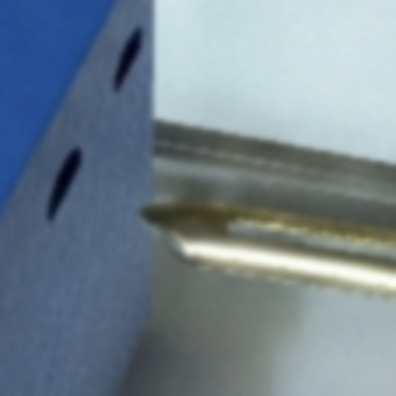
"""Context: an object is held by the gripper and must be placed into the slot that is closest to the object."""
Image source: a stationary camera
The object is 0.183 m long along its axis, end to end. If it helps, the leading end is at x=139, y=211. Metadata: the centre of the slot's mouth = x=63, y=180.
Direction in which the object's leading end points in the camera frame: [-0.98, -0.20, 0.03]
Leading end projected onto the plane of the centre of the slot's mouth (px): x=66, y=196
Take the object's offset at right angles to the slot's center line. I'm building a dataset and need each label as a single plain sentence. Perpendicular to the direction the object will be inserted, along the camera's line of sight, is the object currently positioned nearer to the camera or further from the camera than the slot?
It is positioned further from the camera.
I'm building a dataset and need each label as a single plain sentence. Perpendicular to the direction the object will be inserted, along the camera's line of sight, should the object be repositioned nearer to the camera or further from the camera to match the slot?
It should be repositioned nearer to the camera.
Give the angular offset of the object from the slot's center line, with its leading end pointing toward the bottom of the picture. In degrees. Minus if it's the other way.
0
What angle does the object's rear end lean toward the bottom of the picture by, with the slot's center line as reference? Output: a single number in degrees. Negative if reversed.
0
